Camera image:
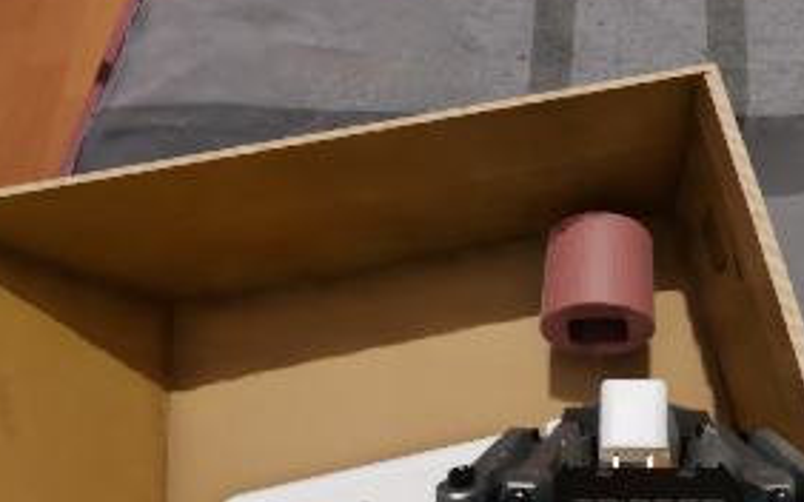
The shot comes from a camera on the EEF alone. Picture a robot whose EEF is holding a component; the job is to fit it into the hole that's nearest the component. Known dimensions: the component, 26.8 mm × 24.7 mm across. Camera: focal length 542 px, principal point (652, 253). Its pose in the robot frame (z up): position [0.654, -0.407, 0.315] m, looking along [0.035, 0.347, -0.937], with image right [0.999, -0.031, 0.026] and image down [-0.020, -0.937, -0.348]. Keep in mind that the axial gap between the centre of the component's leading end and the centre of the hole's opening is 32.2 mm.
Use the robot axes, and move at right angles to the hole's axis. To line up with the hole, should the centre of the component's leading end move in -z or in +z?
-z

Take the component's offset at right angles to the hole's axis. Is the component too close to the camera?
Yes.

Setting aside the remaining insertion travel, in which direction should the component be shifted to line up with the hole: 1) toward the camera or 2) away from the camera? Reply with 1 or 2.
2

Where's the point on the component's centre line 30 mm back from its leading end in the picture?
(632, 461)

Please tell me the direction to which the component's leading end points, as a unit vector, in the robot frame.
[0.02, 0.97, -0.22]

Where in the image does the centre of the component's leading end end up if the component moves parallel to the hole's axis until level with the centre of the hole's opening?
(631, 319)

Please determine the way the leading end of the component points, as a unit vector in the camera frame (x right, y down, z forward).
[-0.01, -0.84, 0.55]

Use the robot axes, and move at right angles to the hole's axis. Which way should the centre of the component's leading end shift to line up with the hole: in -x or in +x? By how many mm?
-x, 16.0 mm

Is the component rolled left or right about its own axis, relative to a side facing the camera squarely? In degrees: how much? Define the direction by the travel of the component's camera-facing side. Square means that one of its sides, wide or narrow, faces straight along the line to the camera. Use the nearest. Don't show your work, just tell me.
Right, 3°

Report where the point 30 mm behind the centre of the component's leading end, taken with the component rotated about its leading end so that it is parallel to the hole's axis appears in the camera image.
(634, 461)

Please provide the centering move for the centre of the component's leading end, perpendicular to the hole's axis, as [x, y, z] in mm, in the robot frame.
[-16.0, -2.7, -10.4]

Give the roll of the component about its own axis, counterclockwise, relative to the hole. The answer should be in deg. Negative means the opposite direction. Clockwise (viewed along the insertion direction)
-4

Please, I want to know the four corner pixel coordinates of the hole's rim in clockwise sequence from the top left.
(564, 319), (627, 317), (629, 342), (571, 344)

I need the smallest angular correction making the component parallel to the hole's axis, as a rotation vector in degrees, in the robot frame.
[-2, 0, 1]

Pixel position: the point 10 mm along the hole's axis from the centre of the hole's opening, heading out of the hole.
(597, 351)

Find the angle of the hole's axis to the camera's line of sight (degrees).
63°

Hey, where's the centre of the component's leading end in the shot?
(633, 387)

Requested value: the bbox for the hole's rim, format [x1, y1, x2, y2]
[564, 317, 629, 344]
